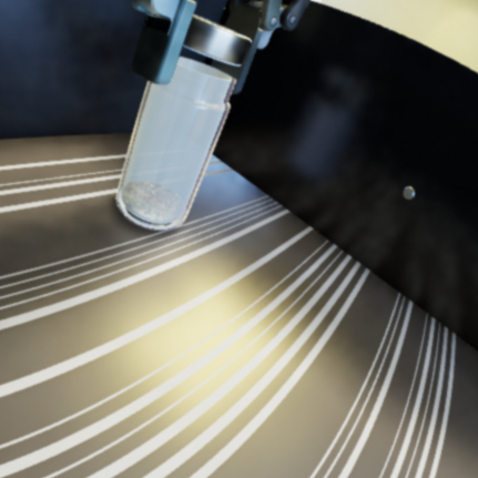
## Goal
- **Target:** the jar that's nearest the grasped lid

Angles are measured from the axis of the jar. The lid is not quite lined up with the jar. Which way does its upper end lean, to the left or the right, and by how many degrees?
To the right, 3°
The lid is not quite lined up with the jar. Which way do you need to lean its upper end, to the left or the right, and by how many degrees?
To the left, 3°
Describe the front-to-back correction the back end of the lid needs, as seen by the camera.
Leaning away from the camera
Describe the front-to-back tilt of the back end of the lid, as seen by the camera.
Leaning toward the camera
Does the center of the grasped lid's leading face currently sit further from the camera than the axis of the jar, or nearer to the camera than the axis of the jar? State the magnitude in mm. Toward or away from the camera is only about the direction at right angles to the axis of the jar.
Hard to tell from this view: probably between 11 mm nearer and 1 mm further. I'd look again from closer, or from another side.
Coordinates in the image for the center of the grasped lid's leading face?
(198, 47)
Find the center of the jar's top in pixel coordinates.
(191, 88)
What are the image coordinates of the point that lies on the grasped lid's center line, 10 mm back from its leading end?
(207, 28)
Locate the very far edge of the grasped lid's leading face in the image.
(200, 43)
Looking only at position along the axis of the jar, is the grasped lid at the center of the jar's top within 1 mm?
No
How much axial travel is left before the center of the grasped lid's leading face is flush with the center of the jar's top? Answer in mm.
21 mm
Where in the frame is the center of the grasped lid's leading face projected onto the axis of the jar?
(205, 49)
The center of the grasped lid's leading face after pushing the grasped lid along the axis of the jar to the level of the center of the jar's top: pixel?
(184, 86)
